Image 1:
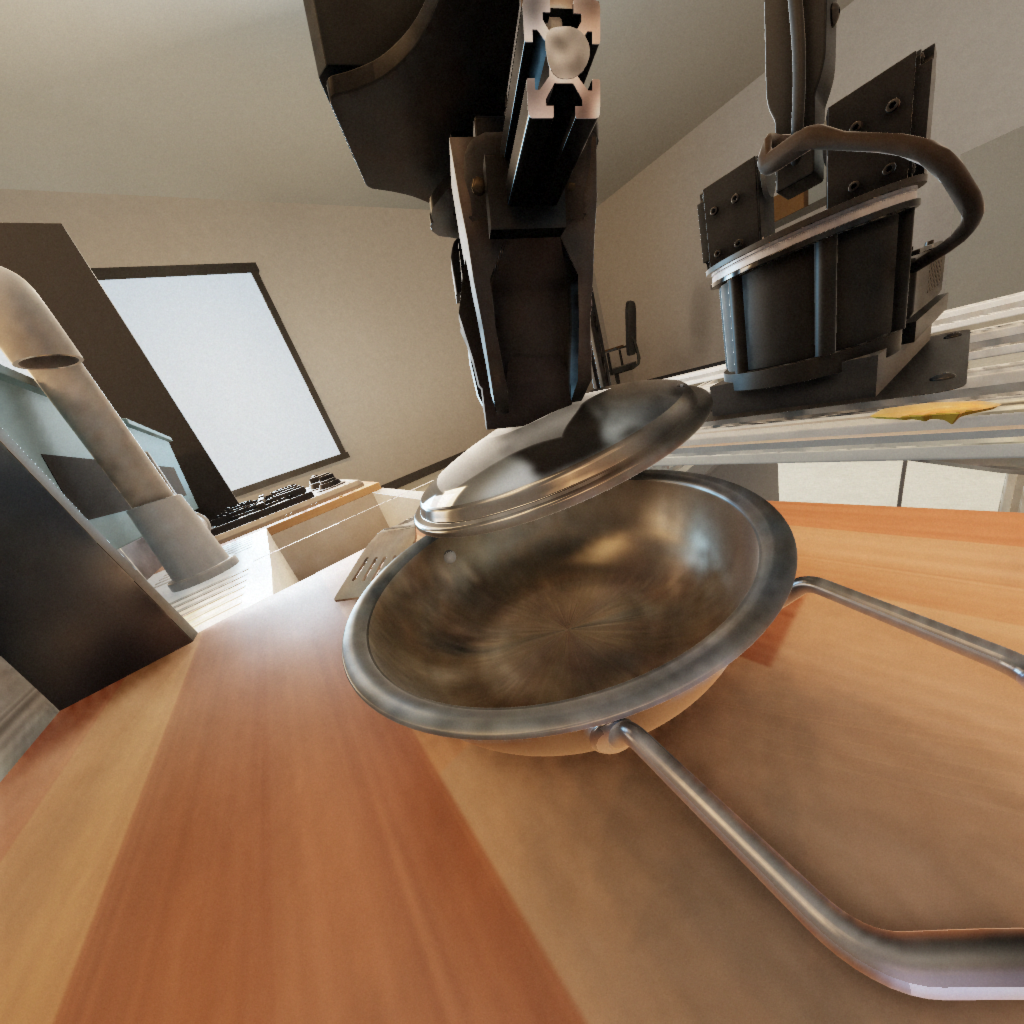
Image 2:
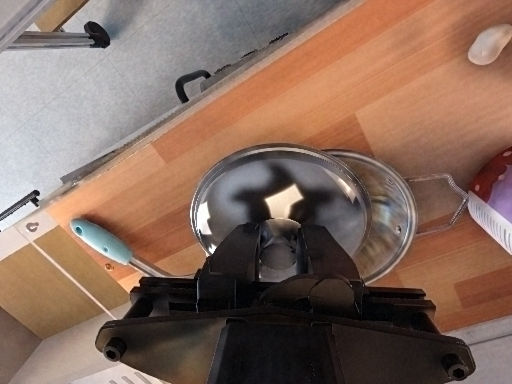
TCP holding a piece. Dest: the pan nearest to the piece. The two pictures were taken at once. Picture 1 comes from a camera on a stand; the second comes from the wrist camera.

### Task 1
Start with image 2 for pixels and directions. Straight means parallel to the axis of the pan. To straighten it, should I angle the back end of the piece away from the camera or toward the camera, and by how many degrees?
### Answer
Toward the camera, 7 degrees

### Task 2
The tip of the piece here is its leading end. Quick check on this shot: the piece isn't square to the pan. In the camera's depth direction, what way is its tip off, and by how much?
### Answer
Toward the camera, 7°

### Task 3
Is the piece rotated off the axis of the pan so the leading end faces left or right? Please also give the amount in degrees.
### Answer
0 degrees

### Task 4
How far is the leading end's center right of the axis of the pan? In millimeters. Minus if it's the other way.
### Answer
-24.9

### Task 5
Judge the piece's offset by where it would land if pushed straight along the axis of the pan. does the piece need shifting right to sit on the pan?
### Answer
yes

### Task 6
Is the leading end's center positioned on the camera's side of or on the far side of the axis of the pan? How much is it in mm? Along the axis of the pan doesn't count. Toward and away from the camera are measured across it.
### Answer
camera's side, 16.7 mm

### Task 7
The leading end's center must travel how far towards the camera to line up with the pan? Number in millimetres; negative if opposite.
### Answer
-16.7
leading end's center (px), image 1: (547, 456)
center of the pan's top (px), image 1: (539, 539)
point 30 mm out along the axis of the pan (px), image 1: (502, 421)
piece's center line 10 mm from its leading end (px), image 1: (535, 426)
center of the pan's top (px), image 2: (326, 231)
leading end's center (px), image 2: (278, 223)
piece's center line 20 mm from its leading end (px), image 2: (278, 252)
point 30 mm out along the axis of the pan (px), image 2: (334, 267)
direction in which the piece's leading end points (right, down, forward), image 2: [0.07, -0.56, 0.82]
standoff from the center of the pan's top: 13.7 mm
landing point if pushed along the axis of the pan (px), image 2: (279, 209)
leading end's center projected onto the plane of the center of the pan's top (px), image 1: (558, 495)

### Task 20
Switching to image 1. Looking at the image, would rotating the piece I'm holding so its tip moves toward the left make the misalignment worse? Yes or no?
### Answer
No

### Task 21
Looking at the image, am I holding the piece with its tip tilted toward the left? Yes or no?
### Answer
No
